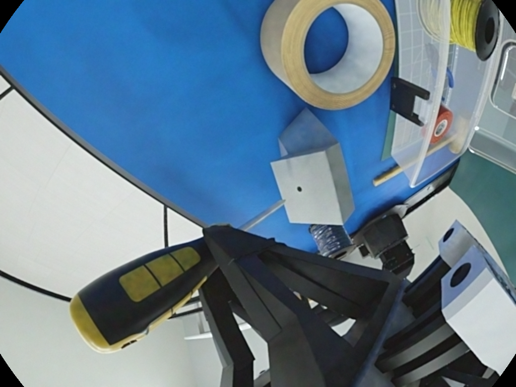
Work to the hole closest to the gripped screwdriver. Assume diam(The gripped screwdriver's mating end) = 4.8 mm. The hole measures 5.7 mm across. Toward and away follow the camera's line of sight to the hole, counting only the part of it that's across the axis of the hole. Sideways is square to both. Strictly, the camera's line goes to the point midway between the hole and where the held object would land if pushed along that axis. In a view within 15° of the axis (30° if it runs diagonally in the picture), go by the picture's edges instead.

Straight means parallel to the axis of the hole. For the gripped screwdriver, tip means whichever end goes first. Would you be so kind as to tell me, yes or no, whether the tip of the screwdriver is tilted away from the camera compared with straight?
Yes

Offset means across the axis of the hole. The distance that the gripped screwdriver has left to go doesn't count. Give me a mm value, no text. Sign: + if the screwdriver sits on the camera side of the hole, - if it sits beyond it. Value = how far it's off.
-2.7

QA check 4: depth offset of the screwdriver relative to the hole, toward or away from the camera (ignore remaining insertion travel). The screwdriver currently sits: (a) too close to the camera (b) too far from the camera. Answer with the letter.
b

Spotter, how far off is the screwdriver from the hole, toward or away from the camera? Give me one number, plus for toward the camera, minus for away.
-2.7 mm
